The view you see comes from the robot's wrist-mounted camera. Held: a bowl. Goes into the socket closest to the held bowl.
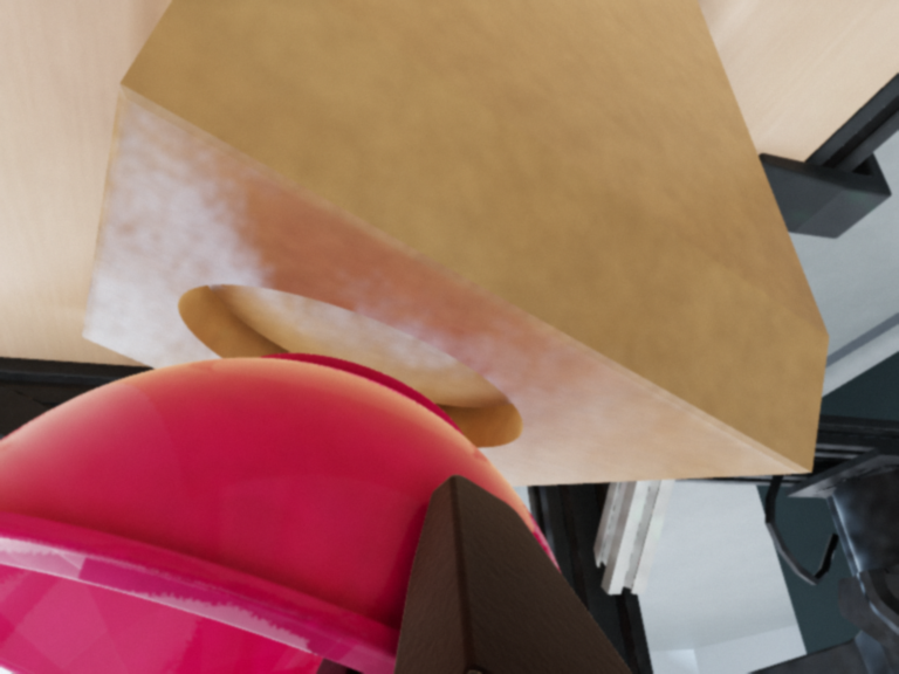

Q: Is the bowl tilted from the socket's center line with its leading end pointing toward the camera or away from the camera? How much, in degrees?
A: away, 16°
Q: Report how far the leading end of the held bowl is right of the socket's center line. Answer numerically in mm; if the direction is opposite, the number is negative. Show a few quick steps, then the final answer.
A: Leading end at (347, 434), socket at (350, 378)
Gap along the axis ≈ 10.8 mm
Pushed straight in, it lands at (366, 384)
Its miss has a component of 17.0 px right
Scale that way ≈ 4.98 px/mm
Offset = 17.0 / 4.98 = 3.4 mm
Final answer: +3.4
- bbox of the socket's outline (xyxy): [178, 284, 522, 447]
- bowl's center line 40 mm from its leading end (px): (267, 639)
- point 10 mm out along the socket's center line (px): (332, 424)
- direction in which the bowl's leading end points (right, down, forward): [0.24, -0.75, 0.62]
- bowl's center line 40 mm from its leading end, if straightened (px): (266, 645)
